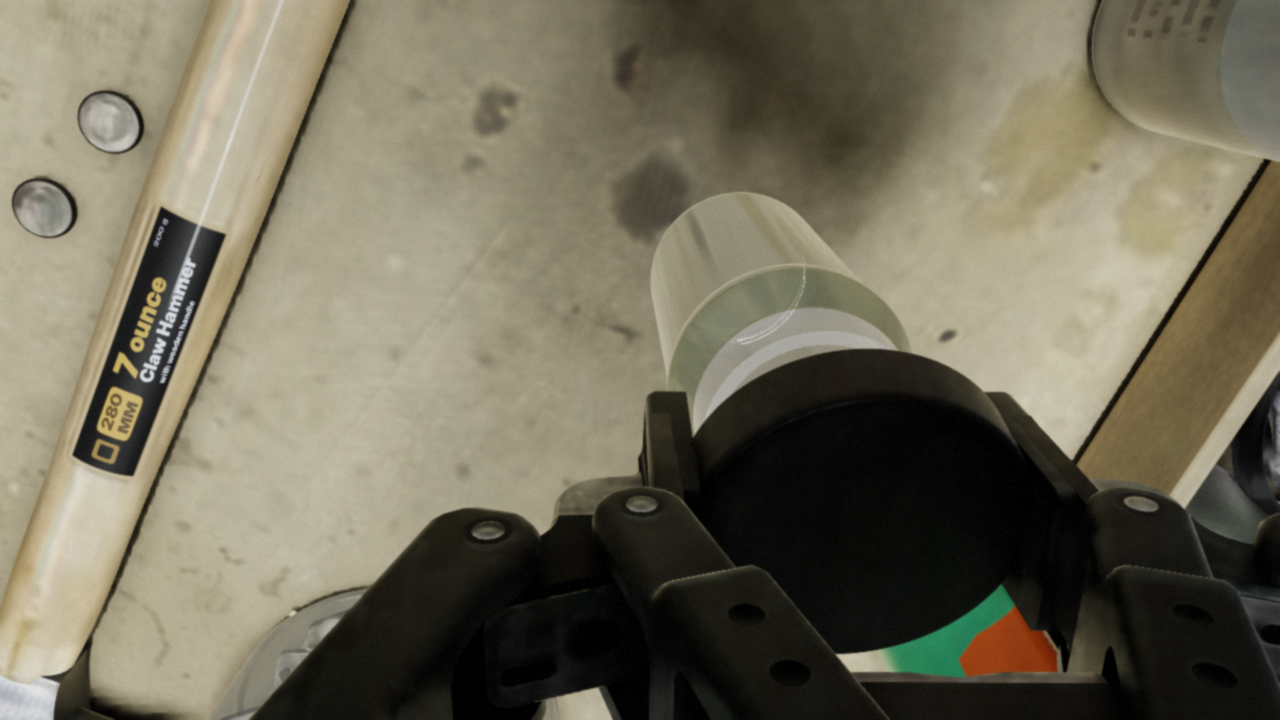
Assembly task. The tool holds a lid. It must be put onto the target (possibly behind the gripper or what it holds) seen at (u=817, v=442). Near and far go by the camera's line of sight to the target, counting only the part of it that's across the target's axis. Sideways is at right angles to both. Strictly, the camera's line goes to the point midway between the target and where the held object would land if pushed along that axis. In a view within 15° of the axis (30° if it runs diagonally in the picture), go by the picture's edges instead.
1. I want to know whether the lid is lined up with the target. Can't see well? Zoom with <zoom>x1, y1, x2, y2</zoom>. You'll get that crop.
<zoom>550, 70, 1200, 720</zoom>
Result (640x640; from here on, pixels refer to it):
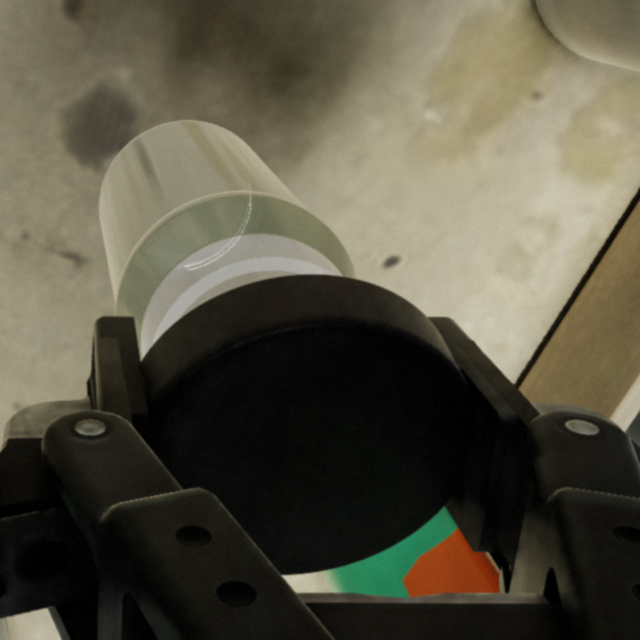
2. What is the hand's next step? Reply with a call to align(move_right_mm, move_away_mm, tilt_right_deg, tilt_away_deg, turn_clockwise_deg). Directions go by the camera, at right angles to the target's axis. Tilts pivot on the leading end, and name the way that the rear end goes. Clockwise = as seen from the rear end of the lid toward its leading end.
align(-0.3, 2.9, 6, -11, 0)
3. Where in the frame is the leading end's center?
(287,409)
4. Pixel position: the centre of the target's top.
(263,366)
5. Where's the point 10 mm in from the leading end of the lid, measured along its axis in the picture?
(301,456)
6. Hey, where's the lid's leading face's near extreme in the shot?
(224,290)
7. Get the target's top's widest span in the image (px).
233
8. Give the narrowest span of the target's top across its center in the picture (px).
204
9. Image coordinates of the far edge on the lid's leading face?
(340,510)
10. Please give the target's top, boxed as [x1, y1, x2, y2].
[148, 256, 378, 466]
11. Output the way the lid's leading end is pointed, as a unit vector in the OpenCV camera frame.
[-0.03, -0.56, 0.83]
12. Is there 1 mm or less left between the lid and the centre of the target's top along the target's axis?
no
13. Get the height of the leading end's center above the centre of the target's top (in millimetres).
20.9
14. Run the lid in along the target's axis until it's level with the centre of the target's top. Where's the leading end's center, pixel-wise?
(258,352)
